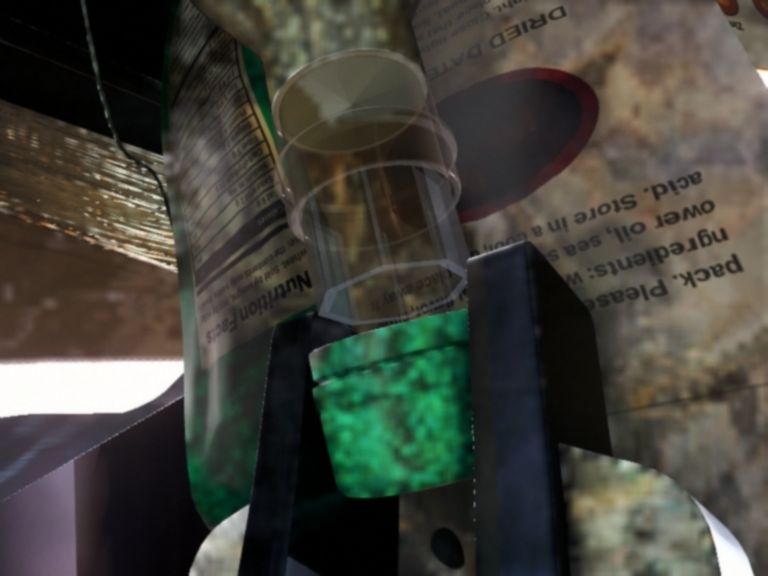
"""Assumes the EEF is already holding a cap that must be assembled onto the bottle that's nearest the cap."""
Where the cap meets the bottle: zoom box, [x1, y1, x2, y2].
[290, 276, 590, 576]
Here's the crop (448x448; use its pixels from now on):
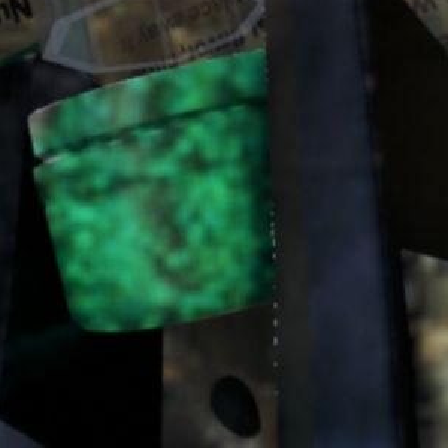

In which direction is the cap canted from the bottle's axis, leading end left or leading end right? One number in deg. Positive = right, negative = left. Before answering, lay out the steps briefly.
Leading end at (172, 82)
10 mm back along its center line: (201, 199)
If it were straight, that would be at (199, 198)
The difference has a component of 1.3 px right
At about 12.21 px/mm, that's 1.3 / 12.21 = 0.1 mm
Its rear end leans asin(0.1 / 10) = 1° that way, so its leading end points left
Answer: -1

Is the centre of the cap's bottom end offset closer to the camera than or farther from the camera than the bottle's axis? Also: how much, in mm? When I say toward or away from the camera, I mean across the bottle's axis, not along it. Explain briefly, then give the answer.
Leading end at (172, 82), bottle at (158, 29)
Gap along the axis ≈ 5.1 mm
Pushed straight on, it lands at (159, 28)
Its miss has a component of 0.2 px closer to the camera
Scale that way ≈ 4.04 px/mm
Offset = 0.2 / 4.04 = 0.0 mm
Answer: 0.0 mm

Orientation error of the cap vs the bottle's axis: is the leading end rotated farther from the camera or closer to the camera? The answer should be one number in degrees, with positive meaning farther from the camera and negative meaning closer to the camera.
-12

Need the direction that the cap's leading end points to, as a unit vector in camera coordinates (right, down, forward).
[-0.24, -0.96, 0.15]

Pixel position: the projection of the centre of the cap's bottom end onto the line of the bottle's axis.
(171, 83)
